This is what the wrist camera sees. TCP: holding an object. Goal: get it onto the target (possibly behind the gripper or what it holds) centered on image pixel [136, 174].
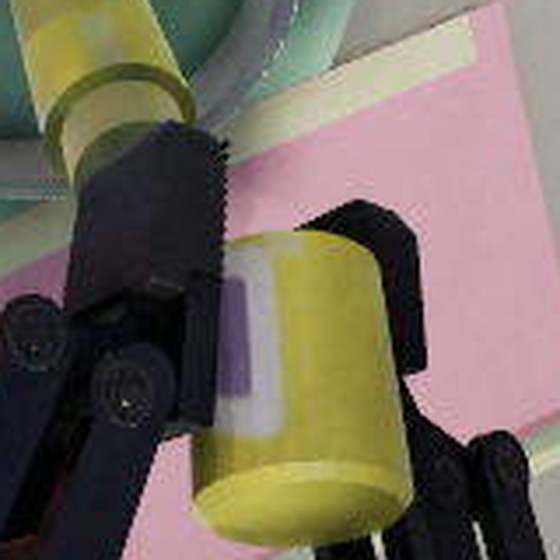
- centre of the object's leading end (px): (282, 280)
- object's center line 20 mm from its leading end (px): (299, 472)
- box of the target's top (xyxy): [72, 120, 198, 226]
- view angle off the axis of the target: 39°
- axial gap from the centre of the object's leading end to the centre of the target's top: 25.5 mm
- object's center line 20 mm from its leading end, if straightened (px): (350, 427)
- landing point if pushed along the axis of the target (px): (218, 142)
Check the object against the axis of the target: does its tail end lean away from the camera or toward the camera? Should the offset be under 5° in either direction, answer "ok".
away
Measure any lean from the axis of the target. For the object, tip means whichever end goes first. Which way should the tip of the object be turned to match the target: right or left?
Left
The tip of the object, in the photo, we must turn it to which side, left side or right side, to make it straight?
left
